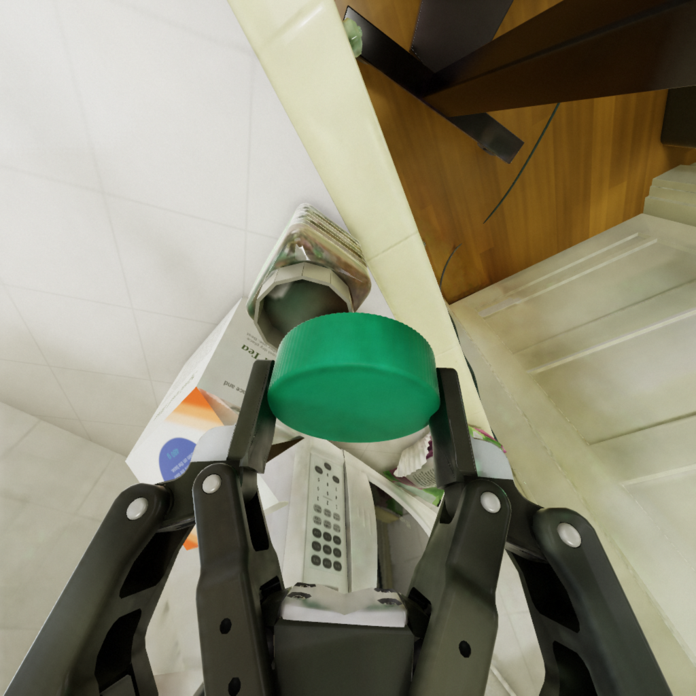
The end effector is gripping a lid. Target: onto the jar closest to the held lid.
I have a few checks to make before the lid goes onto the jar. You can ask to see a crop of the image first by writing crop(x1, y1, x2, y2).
crop(200, 170, 540, 510)
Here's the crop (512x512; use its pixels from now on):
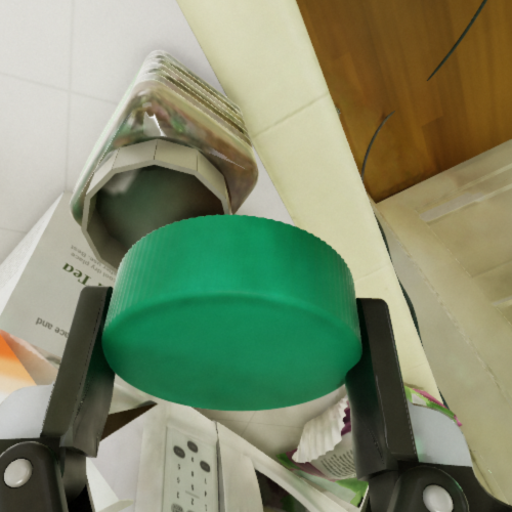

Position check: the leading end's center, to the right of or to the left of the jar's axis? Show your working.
Leading end at (233, 298), jar at (158, 230)
Gap along the axis ≈ 49.5 mm
Pushed straight on, it lands at (224, 209)
Its miss has a component of 65.5 px to the right
Scale that way ≈ 2.57 px/mm
Offset = 65.5 / 2.57 = 25.5 mm
So: Right

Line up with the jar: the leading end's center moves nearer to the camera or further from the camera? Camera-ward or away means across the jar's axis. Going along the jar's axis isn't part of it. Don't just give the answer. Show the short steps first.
Leading end at (233, 298), jar at (158, 230)
Gap along the axis ≈ 49.5 mm
Pushed straight on, it lands at (224, 209)
Its miss has a component of 23.2 px nearer to the camera
Scale that way ≈ 2.18 px/mm
Offset = 23.2 / 2.18 = 10.6 mm
So: Further

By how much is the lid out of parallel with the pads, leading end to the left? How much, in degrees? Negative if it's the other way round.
0

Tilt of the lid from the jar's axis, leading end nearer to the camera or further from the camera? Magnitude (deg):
Nearer, 12°

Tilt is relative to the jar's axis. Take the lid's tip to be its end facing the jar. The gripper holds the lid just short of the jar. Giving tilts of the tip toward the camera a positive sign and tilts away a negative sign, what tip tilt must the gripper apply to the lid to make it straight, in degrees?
-12°

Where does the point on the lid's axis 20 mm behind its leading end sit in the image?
(230, 362)

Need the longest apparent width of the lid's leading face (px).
237 px

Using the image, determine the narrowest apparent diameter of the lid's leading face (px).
138 px

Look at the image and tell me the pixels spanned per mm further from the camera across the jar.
2.1

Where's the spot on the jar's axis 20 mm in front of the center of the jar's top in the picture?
(154, 261)
